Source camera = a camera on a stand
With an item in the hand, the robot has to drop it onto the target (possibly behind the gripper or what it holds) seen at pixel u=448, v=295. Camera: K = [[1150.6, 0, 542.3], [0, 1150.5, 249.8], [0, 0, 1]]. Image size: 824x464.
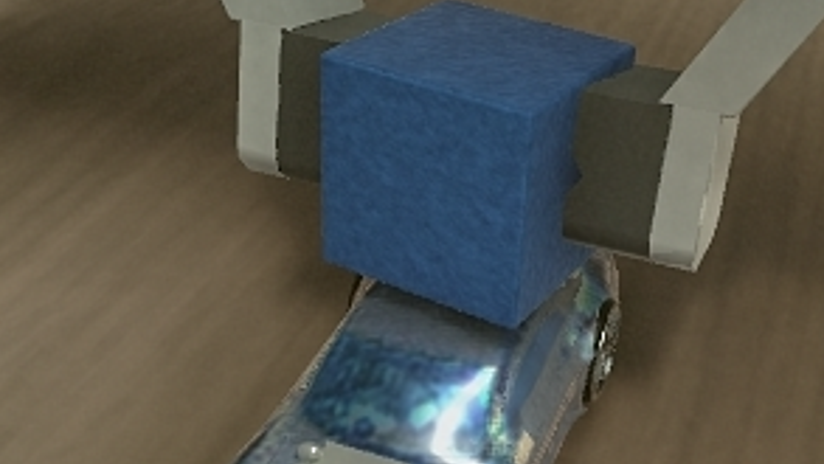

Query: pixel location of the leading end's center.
(472, 250)
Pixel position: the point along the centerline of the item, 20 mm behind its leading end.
(482, 90)
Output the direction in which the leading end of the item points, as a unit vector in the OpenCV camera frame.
[-0.08, 0.87, 0.49]
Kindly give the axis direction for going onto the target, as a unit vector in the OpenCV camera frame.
[-0.05, 0.82, 0.57]
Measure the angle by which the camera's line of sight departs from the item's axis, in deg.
60°
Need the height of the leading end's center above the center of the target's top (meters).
0.002 m
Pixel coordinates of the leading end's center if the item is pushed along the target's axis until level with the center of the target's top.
(471, 263)
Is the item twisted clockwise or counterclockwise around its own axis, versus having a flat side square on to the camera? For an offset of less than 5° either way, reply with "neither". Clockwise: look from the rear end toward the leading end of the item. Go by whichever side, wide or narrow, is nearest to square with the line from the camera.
clockwise
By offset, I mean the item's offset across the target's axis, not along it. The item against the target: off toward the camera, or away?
away
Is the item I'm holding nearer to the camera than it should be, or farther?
It's farther than it should be.
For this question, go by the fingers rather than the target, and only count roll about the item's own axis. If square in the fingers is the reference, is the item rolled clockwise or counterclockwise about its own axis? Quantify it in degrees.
clockwise, 10°
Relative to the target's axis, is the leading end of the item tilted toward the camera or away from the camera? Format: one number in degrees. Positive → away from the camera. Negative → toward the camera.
-5
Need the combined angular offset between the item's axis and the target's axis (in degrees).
6°
